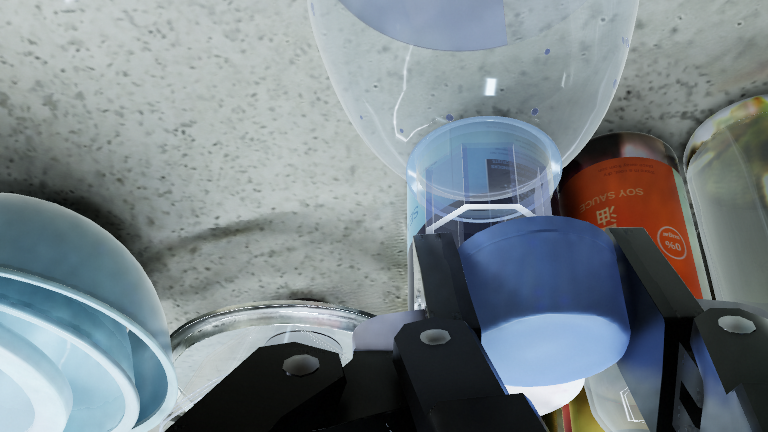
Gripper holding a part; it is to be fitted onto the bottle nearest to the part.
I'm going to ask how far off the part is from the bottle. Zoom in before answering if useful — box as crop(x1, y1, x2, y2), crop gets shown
crop(360, 32, 760, 432)
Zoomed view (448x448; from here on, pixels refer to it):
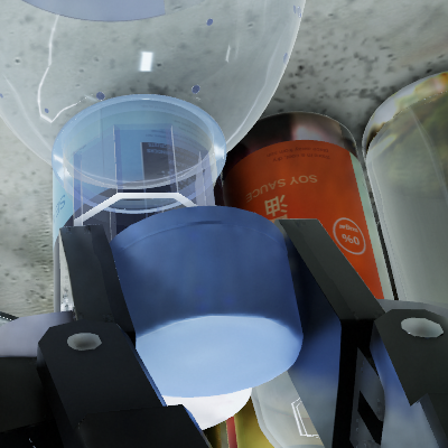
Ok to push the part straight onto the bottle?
Not yet. Swing the part's back end 2.3° left and 3.9° closer to the camera, pivoting on its leading end. Move the part 7.6 mm left and 1.9 mm closer to the camera. Then guide it straight on.
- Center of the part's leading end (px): [192, 257]
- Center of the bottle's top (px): [143, 236]
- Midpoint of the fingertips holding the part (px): [185, 275]
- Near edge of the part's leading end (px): [189, 205]
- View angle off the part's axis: 58.6°
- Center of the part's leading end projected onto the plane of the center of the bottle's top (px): [190, 239]
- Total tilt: 4.5°
